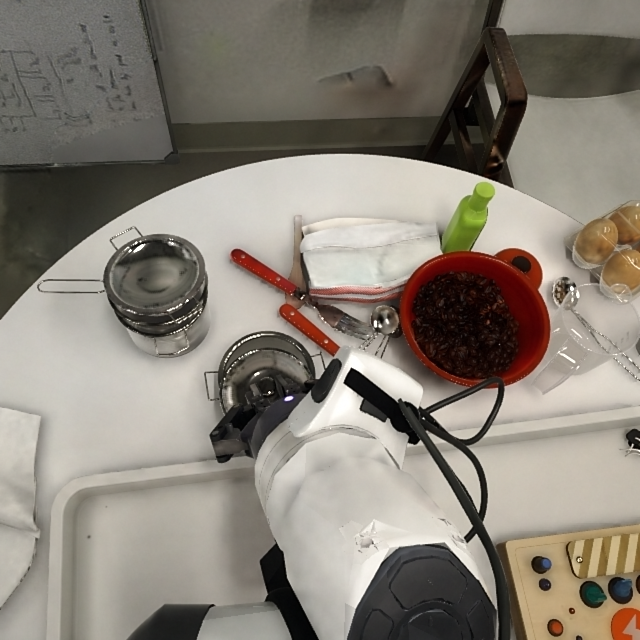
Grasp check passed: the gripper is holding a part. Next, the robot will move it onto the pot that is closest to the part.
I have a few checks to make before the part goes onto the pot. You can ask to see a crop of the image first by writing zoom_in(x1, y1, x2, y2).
zoom_in(160, 300, 390, 530)
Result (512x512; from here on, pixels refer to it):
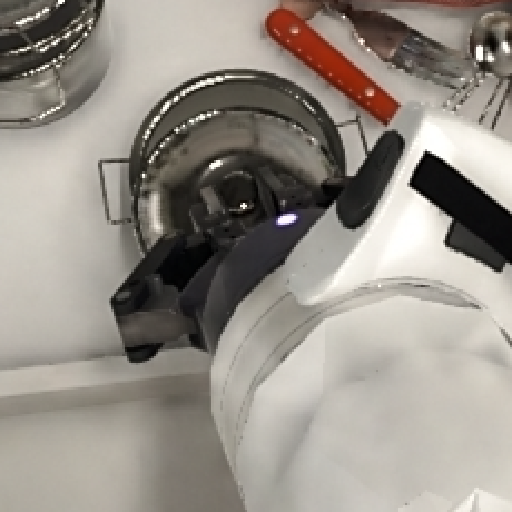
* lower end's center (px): (239, 205)
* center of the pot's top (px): (238, 166)
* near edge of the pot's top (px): (242, 273)
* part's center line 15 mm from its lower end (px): (238, 193)
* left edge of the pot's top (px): (127, 171)
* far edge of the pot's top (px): (234, 67)
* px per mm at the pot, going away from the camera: 2.1
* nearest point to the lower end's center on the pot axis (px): (238, 159)
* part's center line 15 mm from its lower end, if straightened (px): (238, 193)
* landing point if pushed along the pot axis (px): (239, 211)
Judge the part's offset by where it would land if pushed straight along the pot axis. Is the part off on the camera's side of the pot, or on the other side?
the camera's side
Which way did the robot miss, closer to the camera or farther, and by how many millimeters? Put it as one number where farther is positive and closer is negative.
-21.6 mm
